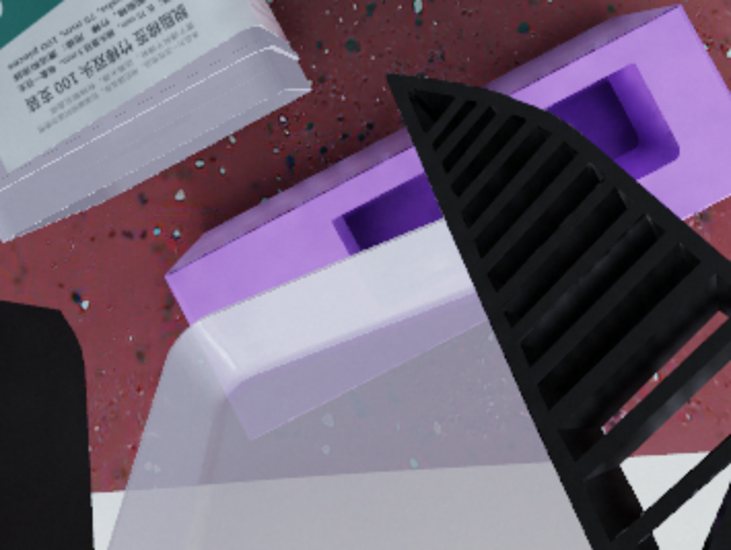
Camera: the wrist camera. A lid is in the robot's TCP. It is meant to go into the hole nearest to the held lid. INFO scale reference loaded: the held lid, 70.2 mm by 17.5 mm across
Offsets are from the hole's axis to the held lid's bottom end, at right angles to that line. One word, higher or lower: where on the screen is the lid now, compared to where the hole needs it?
lower
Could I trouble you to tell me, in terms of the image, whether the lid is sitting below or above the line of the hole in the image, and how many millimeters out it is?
Below, 14.8 mm
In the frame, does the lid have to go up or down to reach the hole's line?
It has to go up in the frame.
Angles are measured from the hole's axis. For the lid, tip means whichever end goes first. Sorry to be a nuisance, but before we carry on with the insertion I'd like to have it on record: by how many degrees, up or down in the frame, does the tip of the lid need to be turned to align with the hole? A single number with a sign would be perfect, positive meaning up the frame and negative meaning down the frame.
-26°
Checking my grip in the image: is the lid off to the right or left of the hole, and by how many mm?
Left, 32.8 mm
